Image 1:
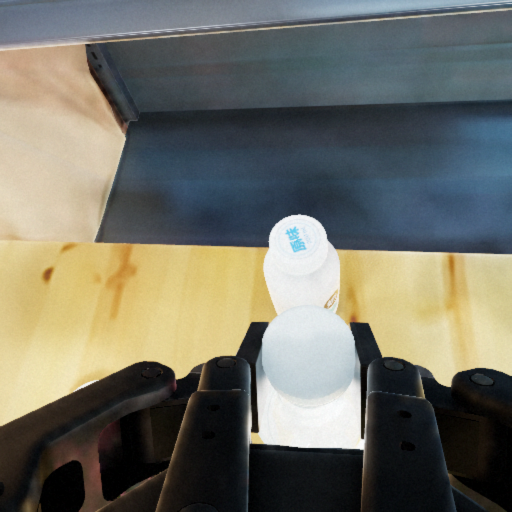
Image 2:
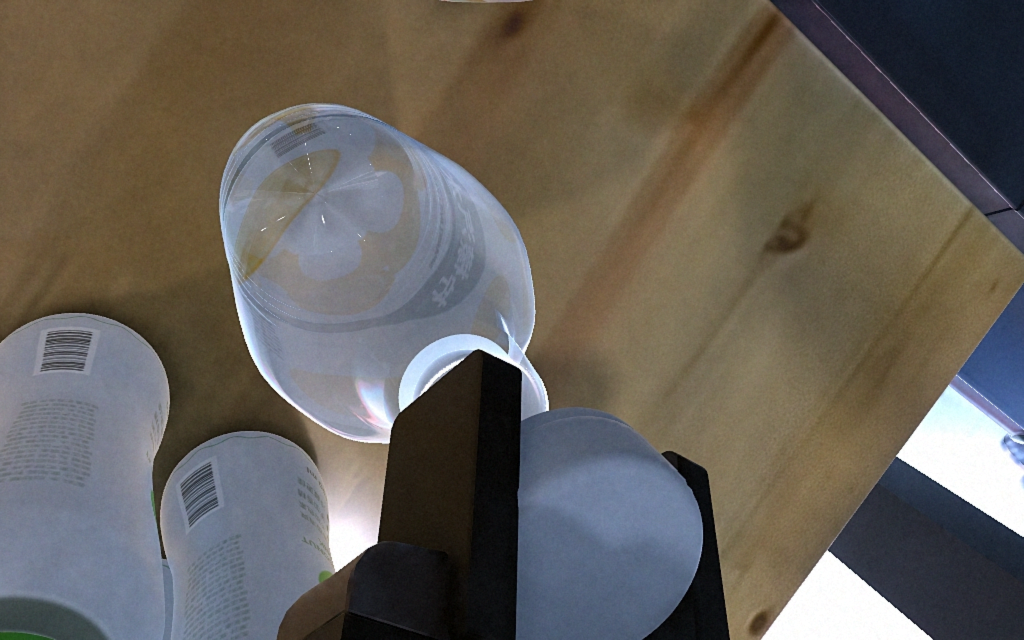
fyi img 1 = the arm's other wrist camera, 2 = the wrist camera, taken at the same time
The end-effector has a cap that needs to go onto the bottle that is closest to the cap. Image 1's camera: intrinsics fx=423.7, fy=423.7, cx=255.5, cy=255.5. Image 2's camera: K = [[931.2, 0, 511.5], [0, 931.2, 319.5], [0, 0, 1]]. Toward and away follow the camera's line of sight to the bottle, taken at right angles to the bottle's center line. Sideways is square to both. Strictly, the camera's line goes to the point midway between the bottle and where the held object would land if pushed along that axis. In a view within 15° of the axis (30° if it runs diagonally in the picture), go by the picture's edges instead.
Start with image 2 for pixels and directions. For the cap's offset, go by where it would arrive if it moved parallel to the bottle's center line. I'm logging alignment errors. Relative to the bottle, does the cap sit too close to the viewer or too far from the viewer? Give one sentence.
It sits too far from the viewer.
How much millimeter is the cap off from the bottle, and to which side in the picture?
1.6 mm to the right
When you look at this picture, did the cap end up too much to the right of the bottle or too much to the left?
right
